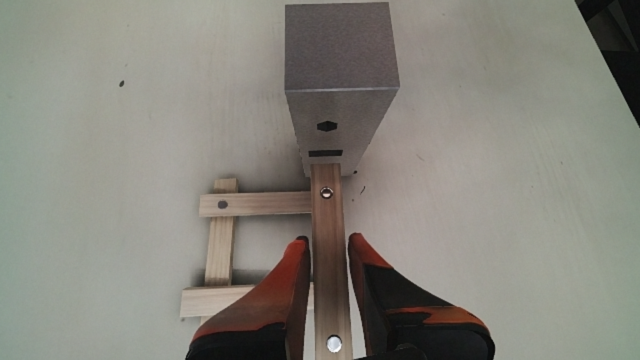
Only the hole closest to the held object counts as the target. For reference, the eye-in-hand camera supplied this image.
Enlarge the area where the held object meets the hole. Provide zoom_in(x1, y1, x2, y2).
zoom_in(250, 130, 400, 280)
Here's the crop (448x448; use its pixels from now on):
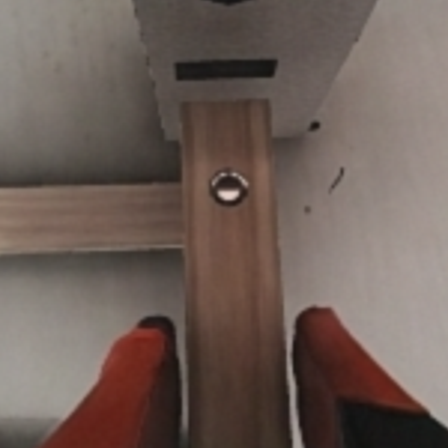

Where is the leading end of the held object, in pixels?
[224, 105]

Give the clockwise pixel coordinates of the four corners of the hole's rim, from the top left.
[173, 61], [278, 58], [273, 77], [175, 80]

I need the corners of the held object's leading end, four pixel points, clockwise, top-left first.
[179, 101], [269, 98], [266, 110], [180, 113]

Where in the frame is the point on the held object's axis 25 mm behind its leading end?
[230, 226]

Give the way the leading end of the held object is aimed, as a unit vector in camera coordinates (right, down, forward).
[-0.04, -0.96, 0.27]

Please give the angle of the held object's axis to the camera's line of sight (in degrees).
71

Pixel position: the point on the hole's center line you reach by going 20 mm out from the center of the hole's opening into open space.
[228, 161]

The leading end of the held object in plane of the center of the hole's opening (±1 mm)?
No

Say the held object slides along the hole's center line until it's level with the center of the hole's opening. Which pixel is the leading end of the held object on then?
[222, 64]

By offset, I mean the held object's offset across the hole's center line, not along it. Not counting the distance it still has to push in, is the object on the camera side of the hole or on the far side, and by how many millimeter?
On the camera side, 3.3 mm.
